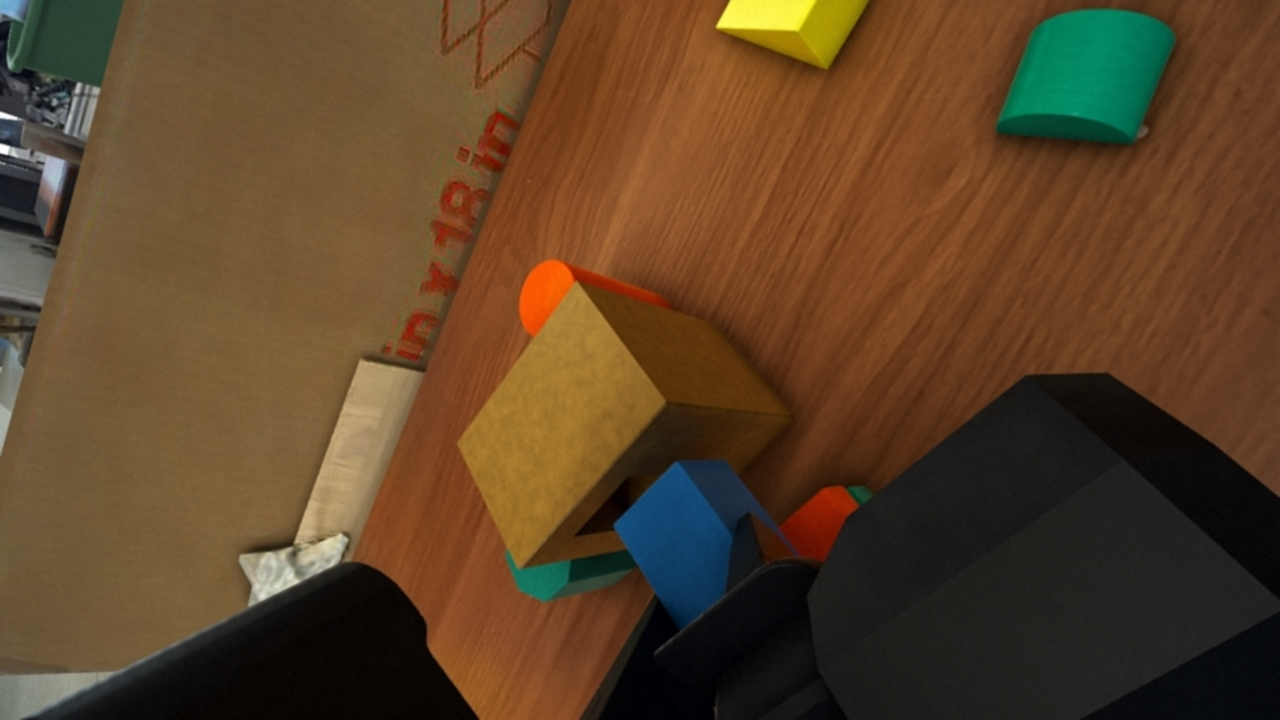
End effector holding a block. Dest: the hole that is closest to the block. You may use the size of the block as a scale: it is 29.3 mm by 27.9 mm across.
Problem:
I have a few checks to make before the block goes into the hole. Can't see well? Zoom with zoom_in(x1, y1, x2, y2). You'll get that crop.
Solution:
zoom_in(500, 310, 820, 630)
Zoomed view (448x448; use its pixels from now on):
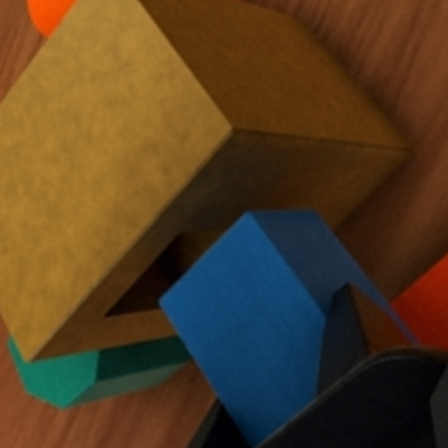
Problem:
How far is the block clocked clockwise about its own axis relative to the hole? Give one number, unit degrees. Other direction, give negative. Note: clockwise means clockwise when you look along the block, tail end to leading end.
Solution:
3
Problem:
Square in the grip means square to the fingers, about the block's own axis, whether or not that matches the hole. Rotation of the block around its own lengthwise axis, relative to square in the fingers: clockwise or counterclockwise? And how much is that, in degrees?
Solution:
1° clockwise
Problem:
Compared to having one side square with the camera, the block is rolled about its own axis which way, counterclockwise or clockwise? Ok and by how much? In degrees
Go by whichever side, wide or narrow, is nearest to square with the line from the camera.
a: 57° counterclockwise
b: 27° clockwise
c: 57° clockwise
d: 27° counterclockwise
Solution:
d
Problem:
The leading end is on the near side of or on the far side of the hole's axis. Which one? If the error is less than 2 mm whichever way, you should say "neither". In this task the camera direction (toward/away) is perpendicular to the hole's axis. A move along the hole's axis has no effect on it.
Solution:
Near side
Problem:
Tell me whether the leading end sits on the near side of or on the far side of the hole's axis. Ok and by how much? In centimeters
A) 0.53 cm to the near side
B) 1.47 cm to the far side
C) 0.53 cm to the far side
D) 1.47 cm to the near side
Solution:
D
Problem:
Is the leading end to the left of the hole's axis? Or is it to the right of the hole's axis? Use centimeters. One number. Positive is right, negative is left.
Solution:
1.22
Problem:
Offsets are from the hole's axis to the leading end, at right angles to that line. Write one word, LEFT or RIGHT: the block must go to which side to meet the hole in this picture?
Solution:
LEFT
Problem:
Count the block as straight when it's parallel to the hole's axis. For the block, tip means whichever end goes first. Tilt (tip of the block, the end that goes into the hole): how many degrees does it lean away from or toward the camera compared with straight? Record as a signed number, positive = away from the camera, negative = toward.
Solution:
-3°
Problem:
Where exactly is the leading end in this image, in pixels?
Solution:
(238, 252)
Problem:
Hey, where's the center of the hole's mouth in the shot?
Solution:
(184, 271)
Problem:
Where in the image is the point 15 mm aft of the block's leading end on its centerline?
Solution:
(280, 311)
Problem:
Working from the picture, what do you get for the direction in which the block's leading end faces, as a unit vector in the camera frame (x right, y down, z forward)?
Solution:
[-0.54, -0.70, 0.46]
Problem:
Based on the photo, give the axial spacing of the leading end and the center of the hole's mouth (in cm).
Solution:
0.86
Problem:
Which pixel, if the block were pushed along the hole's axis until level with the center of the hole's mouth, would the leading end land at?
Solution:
(216, 220)
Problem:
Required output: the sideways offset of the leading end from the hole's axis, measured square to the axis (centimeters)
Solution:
1.91
